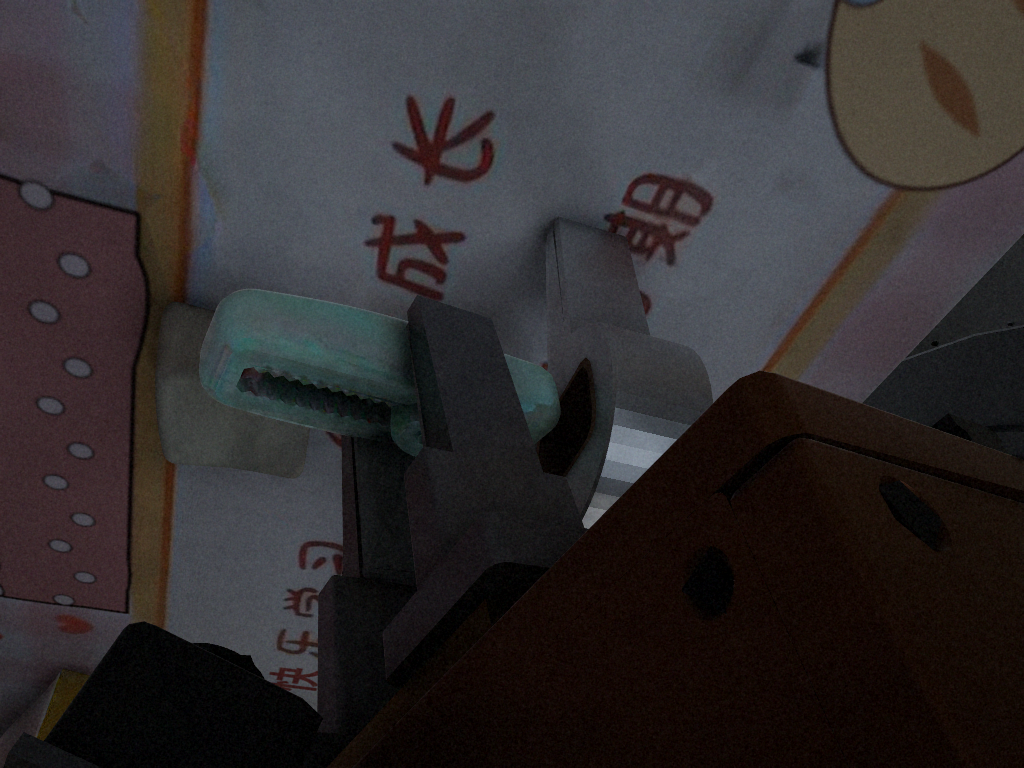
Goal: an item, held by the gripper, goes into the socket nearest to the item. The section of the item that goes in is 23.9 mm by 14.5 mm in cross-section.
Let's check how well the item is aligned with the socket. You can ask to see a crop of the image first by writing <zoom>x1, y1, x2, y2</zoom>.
<zoom>40, 150, 620, 730</zoom>
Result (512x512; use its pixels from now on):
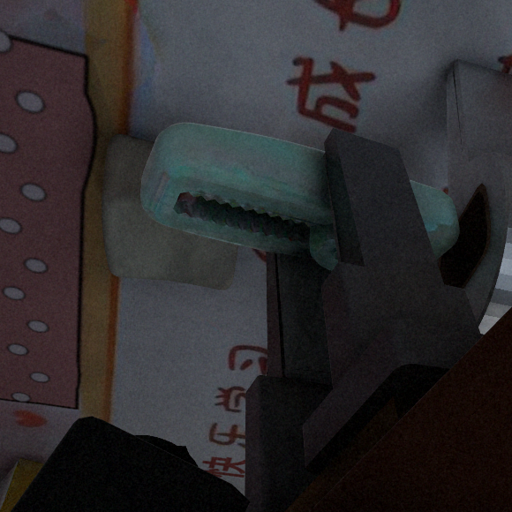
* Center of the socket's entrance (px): (461, 251)
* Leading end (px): (443, 238)
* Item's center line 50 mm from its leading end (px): (244, 190)
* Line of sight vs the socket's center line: 71.3°
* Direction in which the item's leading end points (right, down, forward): [0.86, 0.22, 0.46]
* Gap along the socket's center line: 5.5 mm
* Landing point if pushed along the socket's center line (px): (464, 242)
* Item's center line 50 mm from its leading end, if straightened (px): (237, 190)
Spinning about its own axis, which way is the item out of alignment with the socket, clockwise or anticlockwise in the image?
It's out clockwise.
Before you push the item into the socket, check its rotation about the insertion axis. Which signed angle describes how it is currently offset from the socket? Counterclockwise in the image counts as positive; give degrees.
-7.1°
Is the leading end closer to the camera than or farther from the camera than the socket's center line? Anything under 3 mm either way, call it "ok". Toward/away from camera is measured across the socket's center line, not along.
ok
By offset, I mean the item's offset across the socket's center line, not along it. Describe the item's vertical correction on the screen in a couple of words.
Move it down
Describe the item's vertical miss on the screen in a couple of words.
Too far up
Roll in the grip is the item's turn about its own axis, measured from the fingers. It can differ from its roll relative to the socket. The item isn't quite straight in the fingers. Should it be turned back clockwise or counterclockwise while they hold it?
It should be turned back counterclockwise, 11.3 degrees.
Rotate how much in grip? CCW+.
+11.3°
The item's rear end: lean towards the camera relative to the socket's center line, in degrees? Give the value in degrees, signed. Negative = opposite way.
13.1
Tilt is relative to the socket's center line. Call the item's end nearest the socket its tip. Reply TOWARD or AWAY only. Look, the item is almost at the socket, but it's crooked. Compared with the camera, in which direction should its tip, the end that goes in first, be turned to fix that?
TOWARD
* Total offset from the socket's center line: 2.1 mm
